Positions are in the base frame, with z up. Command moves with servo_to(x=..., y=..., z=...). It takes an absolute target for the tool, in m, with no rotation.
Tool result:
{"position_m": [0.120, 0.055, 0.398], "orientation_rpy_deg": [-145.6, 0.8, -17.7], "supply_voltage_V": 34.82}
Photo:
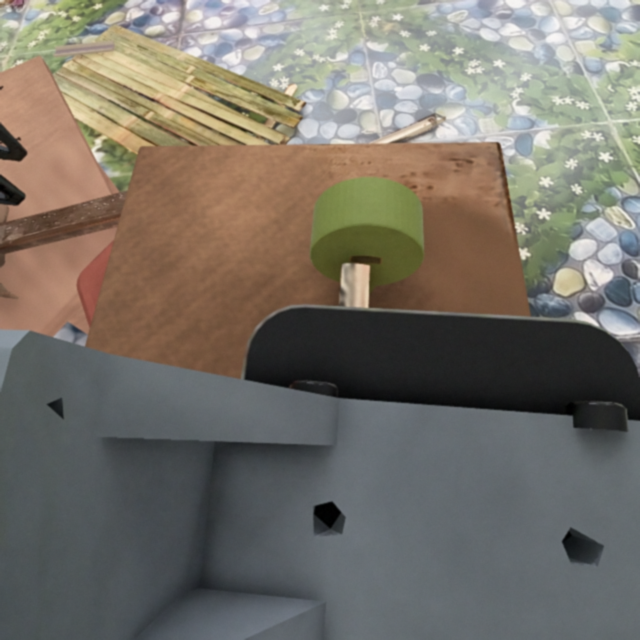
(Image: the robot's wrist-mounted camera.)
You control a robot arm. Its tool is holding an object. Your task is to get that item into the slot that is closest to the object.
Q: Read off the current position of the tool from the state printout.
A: [0.120, 0.055, 0.398]
